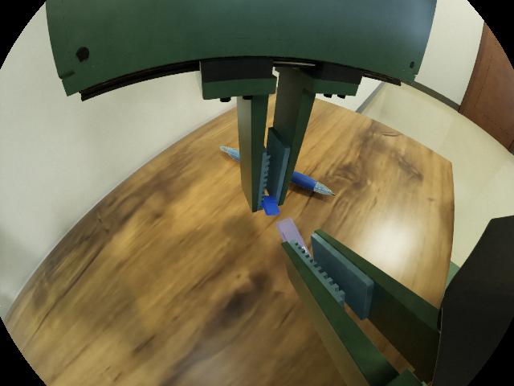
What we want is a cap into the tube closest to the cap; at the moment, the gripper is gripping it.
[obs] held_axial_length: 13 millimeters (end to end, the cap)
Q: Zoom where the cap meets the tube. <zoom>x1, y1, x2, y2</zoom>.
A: <zoom>220, 160, 320, 260</zoom>
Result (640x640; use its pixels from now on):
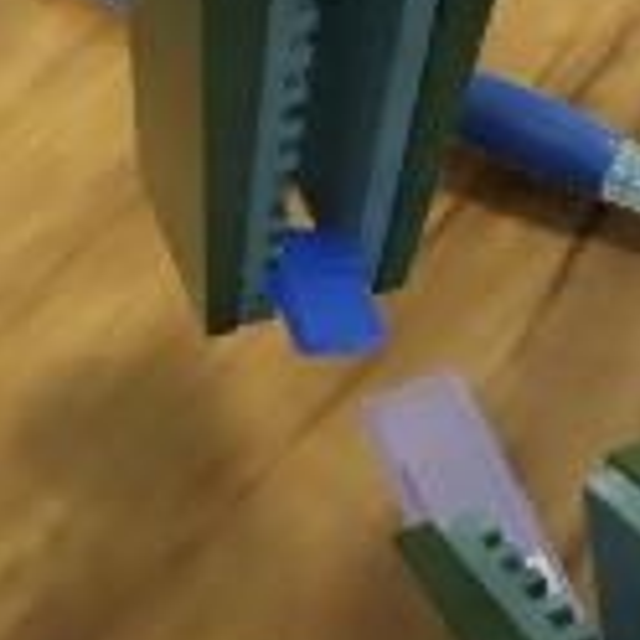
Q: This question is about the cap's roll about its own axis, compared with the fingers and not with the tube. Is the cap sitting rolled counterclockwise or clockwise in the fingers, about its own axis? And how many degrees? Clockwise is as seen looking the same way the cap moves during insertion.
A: counterclockwise, 21°
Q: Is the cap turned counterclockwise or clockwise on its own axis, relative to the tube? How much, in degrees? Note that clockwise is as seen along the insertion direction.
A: counterclockwise, 29°
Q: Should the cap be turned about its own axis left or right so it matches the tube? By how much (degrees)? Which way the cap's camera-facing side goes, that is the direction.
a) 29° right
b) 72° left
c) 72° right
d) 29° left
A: d
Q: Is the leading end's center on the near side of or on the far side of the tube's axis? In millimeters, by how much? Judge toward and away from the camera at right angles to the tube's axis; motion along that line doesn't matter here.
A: near side, 8.5 mm
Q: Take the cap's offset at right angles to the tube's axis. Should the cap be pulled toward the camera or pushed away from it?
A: pushed
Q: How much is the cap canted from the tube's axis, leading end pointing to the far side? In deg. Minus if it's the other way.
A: 6
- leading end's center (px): (343, 345)
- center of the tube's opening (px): (407, 393)
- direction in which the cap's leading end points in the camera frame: [0.32, 0.78, -0.53]
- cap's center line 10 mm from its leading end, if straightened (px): (307, 267)
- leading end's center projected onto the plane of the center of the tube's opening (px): (356, 372)
